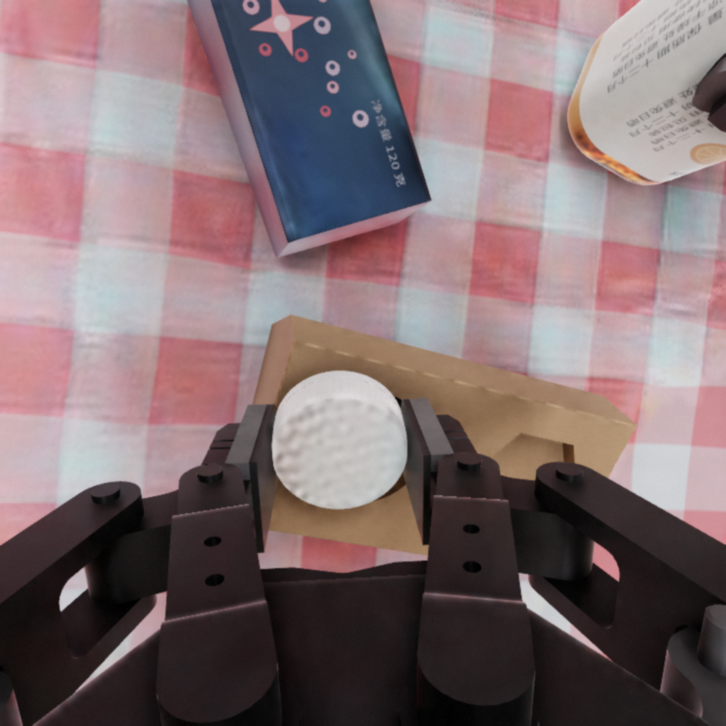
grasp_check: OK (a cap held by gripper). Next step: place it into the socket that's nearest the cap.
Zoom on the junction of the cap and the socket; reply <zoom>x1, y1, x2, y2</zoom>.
<zoom>140, 210, 480, 550</zoom>
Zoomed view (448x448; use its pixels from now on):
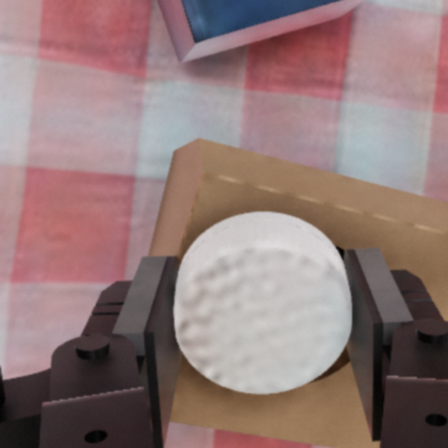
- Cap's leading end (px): [262, 288]
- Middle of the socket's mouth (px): [293, 315]
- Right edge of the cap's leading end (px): [345, 270]
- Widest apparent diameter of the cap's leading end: 170 px
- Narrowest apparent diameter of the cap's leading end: 147 px
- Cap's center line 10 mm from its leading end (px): [263, 314]
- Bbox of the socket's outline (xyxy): [206, 238, 376, 386]
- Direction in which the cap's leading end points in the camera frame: [-0.06, -0.41, 0.91]
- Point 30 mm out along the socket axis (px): [317, 401]
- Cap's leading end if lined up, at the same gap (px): [296, 328]
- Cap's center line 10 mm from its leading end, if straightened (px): [268, 313]
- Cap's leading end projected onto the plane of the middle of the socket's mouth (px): [259, 276]
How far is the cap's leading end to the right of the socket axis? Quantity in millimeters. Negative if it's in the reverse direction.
-4.9
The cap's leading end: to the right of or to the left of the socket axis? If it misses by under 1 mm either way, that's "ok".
Left
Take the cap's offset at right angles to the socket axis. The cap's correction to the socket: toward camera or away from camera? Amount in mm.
Away from camera, 12.0 mm.
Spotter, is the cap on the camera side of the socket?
Yes
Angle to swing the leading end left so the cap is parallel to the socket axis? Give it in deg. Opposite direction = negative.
5
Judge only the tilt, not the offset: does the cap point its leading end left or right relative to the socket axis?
Right
